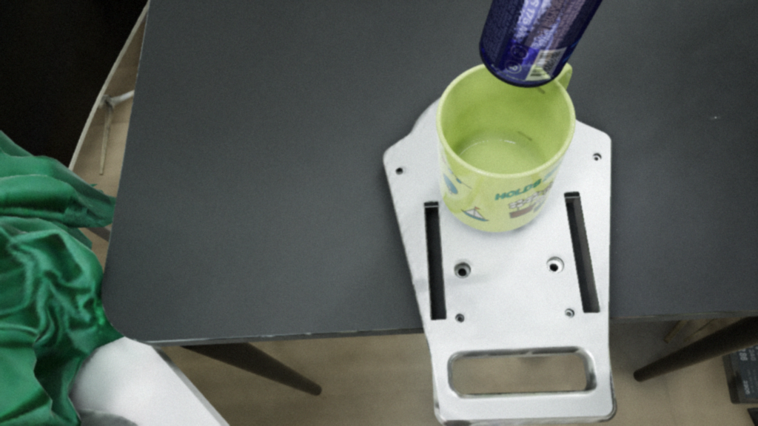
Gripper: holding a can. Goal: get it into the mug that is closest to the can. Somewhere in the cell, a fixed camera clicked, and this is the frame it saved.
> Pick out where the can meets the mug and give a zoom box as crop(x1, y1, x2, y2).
crop(390, 0, 680, 290)
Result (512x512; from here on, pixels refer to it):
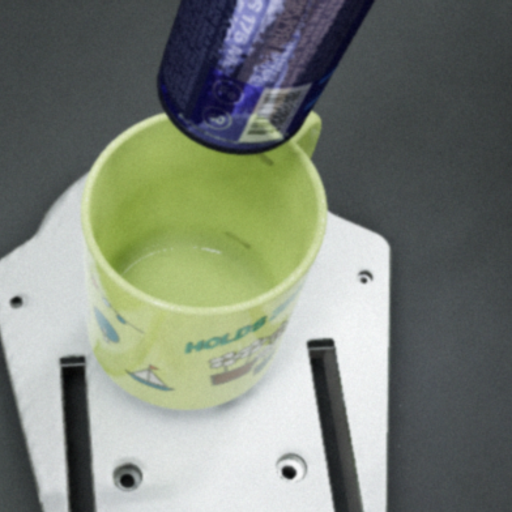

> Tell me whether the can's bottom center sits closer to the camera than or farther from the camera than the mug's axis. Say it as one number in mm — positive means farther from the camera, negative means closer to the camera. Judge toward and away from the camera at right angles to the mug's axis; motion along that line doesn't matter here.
28.0

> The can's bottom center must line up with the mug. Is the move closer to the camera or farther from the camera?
closer

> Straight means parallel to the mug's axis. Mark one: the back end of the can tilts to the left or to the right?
right

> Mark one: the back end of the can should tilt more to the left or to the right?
left

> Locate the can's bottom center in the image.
x=232, y=91

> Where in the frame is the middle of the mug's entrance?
x=202, y=205

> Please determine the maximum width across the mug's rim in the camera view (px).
230

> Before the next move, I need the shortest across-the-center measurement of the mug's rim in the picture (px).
193

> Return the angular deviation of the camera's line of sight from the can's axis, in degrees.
42

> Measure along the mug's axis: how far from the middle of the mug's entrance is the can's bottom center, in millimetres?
28.2 mm

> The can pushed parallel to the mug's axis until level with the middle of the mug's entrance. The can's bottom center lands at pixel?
x=223, y=141

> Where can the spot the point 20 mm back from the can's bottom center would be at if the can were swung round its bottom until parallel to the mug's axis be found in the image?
x=239, y=50
